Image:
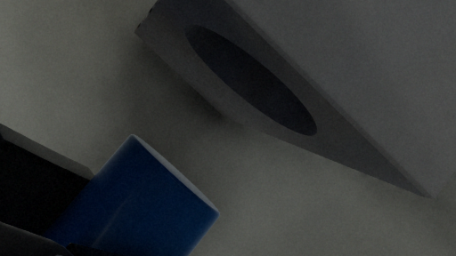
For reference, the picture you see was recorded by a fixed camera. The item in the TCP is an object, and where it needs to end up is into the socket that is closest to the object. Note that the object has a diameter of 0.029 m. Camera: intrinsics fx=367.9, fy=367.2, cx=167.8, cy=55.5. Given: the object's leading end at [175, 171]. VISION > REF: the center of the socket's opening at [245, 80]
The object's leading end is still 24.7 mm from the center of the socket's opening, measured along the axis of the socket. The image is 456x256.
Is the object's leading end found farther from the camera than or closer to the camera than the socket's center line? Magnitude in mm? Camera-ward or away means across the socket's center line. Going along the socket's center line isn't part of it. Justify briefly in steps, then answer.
Leading end at [175, 171], socket at [245, 80]
Gap along the axis ≈ 24.7 mm
Pushed straight in, it lands at [239, 97]
Its miss has a component of 16.6 px farther from the camera
Scale that way ≈ 0.87 px/mm
Offset = 16.6 / 0.87 = 19.1 mm
So: farther, 19.1 mm
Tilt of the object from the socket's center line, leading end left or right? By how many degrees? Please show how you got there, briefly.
Leading end at [175, 171]
20 mm back along its center line: [121, 237]
If it were straight, that would be at [120, 235]
The difference has a component of 1.4 px right
At about 4.27 px/mm, that's 1.4 / 4.27 = 0.3 mm
Its rear end leans asin(0.3 / 20) = 1° that way, so its leading end points left
So: left, 1°
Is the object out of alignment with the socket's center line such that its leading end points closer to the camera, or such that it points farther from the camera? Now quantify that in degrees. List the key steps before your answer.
Leading end at [175, 171]
20 mm back along its center line: [121, 237]
If it were straight, that would be at [120, 235]
The difference has a component of 0.4 px closer to the camera
At about 1.24 px/mm, that's 0.4 / 1.24 = 0.3 mm
Its rear end leans asin(0.3 / 20) = 1° that way, so its leading end points farther from the camera
So: farther, 1°
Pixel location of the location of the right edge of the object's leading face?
[221, 213]
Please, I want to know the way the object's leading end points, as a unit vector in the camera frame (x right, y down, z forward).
[0.66, -0.74, 0.16]
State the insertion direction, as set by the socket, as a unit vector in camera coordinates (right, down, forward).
[0.67, -0.73, 0.14]
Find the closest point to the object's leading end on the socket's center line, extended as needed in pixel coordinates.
[166, 172]
